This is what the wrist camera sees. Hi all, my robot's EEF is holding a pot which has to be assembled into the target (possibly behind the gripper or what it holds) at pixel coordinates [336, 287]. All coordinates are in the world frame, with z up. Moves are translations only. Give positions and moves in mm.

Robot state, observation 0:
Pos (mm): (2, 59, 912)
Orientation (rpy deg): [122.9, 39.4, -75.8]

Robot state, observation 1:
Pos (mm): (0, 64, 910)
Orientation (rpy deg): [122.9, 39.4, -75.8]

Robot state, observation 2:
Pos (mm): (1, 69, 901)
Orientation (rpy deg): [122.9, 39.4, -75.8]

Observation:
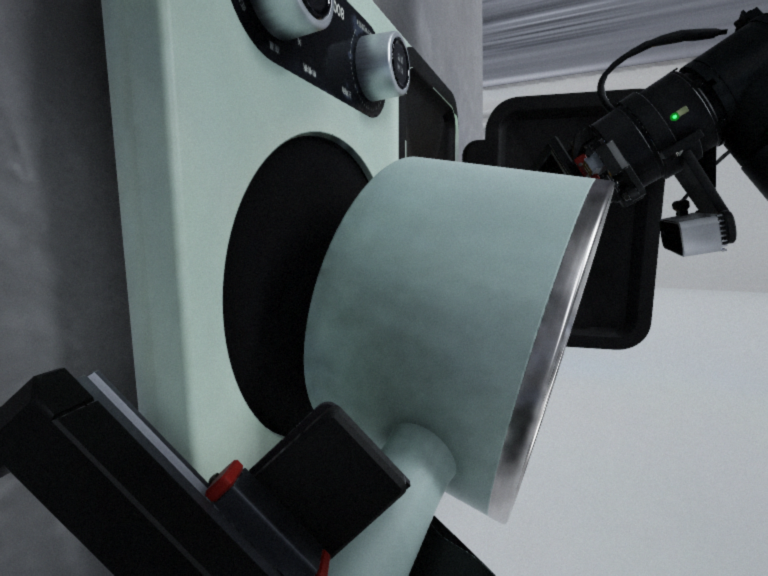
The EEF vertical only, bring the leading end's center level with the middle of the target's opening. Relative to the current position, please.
(0, 0, -23)
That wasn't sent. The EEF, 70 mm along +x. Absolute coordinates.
(71, 69, 901)
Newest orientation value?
[122.9, 39.4, -75.8]
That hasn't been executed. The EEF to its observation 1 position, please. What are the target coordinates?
(0, 64, 910)
